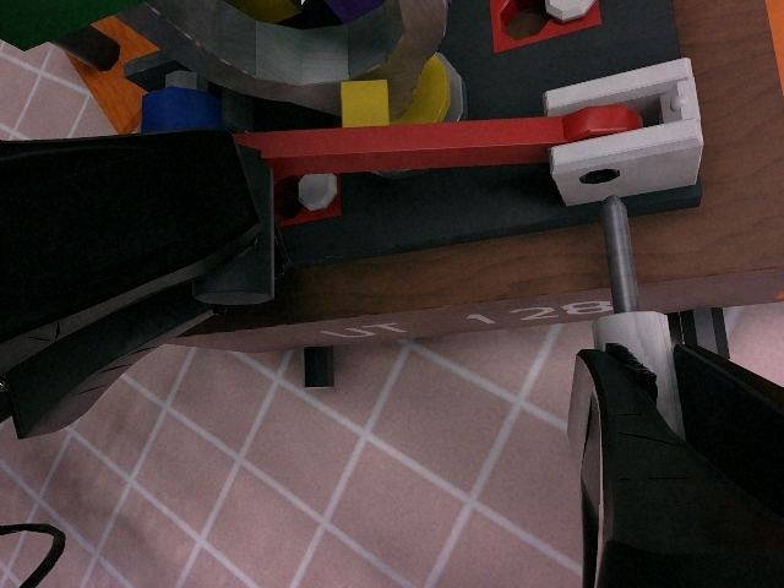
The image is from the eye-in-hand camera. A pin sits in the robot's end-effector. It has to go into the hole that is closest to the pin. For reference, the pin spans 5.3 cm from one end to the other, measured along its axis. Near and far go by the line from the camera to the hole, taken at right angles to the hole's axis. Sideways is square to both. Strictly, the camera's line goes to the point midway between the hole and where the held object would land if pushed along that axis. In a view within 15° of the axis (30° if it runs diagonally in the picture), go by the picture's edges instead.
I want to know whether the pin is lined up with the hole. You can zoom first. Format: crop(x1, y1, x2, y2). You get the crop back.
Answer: crop(450, 160, 690, 400)
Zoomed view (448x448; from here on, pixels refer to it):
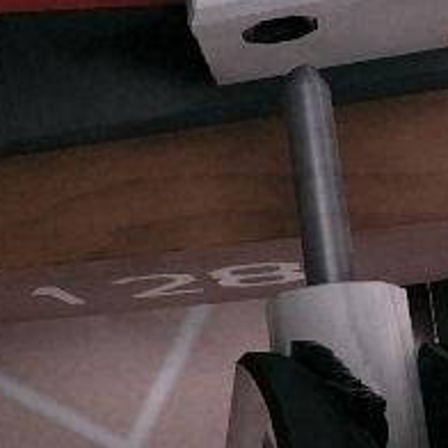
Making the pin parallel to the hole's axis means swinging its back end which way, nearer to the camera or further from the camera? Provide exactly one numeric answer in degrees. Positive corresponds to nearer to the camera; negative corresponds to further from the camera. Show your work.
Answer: If it were straight, the pin would be seen about 72° from end-on
It's seen about 68° from end-on
Its back end leans 72 - 68 = 4° nearer to the camera, so its leading end points further from the camera
=> -4
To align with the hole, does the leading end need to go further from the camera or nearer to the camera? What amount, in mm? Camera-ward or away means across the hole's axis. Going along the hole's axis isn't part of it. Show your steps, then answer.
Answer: Leading end at [302, 68], hole at [279, 29]
Gap along the axis ≈ 4.0 mm
Pushed straight in, it lands at [298, 35]
Its miss has a component of 8.3 px further from the camera
Scale that way ≈ 3.03 px/mm
Offset = 8.3 / 3.03 = 2.7 mm
=> Nearer, 2.7 mm
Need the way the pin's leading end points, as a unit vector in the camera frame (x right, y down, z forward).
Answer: [-0.03, -0.97, 0.26]
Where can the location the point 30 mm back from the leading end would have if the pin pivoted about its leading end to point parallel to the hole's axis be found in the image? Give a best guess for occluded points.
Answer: [335, 333]
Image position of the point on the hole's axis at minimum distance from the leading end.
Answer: [283, 63]
